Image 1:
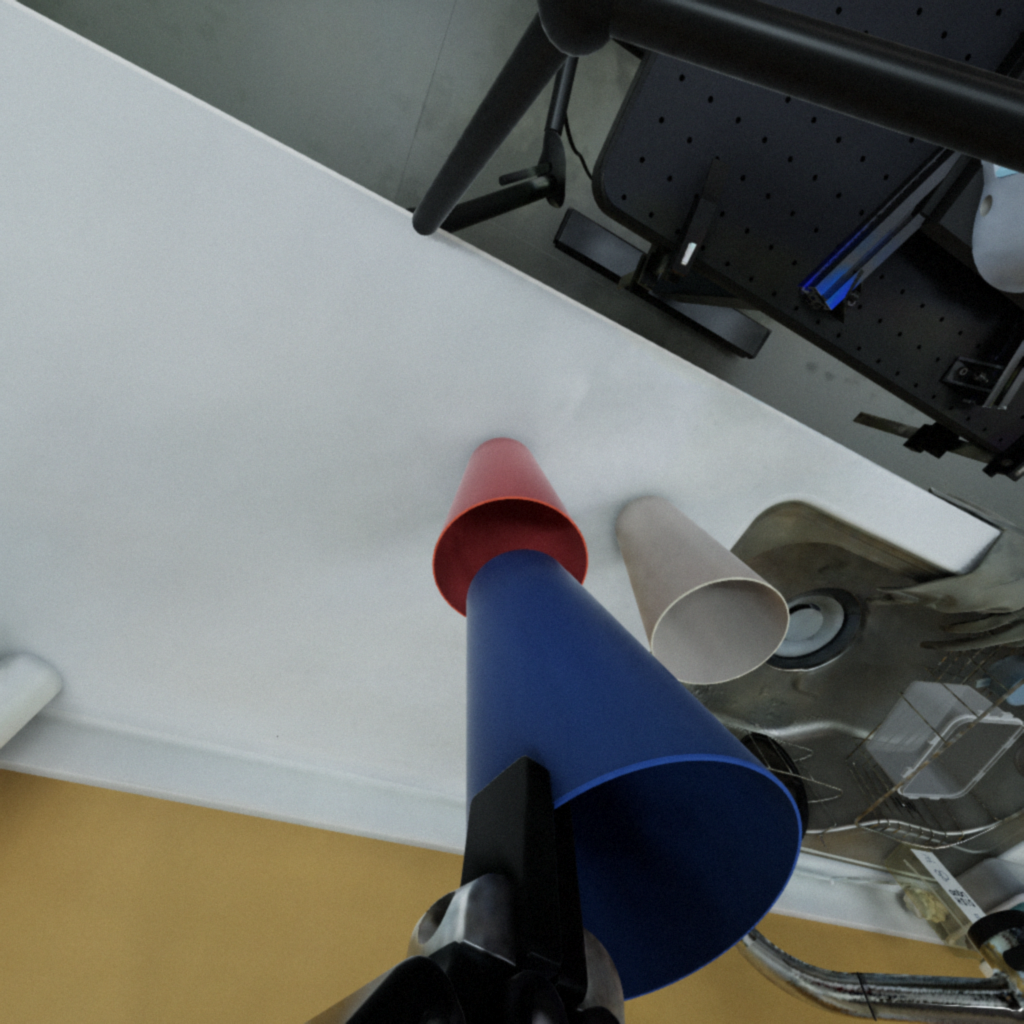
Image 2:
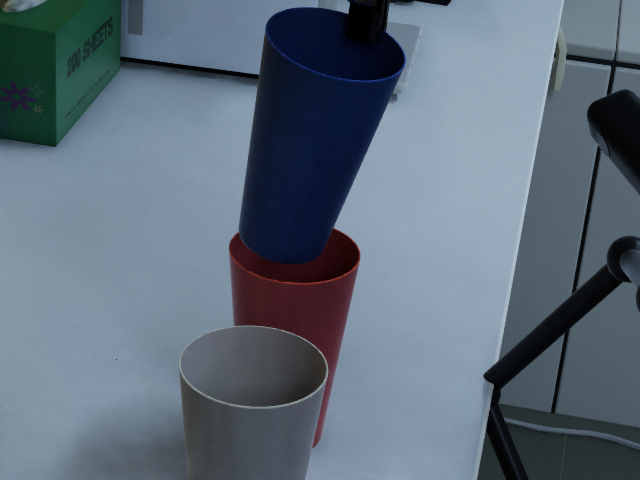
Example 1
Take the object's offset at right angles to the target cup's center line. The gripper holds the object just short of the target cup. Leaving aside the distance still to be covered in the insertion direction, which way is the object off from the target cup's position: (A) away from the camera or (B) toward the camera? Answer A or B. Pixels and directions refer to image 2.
B
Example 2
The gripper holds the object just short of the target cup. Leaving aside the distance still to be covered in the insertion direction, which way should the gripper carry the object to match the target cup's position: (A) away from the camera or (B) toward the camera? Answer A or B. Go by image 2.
A
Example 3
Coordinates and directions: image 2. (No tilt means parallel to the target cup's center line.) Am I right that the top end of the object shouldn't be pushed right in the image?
Yes
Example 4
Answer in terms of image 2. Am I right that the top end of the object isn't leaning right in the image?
No
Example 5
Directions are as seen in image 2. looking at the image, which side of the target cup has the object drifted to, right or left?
left
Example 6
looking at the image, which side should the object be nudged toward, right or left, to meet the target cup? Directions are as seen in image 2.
right
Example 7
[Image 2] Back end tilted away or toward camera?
toward
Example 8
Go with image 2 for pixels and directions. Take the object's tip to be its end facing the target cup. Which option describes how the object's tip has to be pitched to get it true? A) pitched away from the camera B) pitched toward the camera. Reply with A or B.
B
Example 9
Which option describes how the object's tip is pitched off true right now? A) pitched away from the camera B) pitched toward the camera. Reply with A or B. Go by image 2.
A
